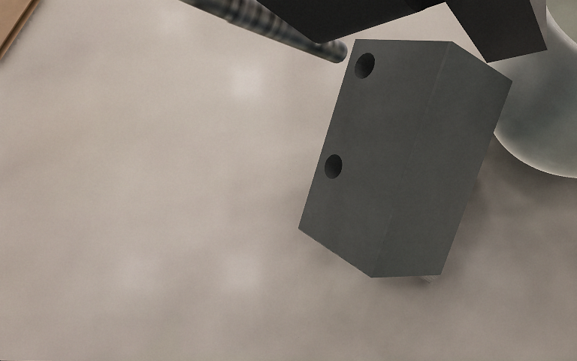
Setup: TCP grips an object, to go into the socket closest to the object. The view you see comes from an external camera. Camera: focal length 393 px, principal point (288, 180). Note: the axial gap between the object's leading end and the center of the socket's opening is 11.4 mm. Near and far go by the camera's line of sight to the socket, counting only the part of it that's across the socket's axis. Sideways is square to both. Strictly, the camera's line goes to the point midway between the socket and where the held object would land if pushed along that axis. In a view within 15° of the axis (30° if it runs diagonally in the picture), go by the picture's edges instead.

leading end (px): (341, 53)
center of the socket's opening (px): (364, 65)
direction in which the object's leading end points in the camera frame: [0.80, 0.13, 0.58]
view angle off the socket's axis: 47 degrees
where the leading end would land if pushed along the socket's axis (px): (360, 62)

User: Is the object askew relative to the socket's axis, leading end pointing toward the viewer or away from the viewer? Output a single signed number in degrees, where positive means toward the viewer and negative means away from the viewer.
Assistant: +2

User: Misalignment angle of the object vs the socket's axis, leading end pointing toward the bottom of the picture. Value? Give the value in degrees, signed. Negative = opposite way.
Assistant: -1

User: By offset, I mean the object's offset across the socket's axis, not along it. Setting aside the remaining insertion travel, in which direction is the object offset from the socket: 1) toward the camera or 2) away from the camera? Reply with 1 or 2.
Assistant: 2

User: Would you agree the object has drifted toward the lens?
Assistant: No
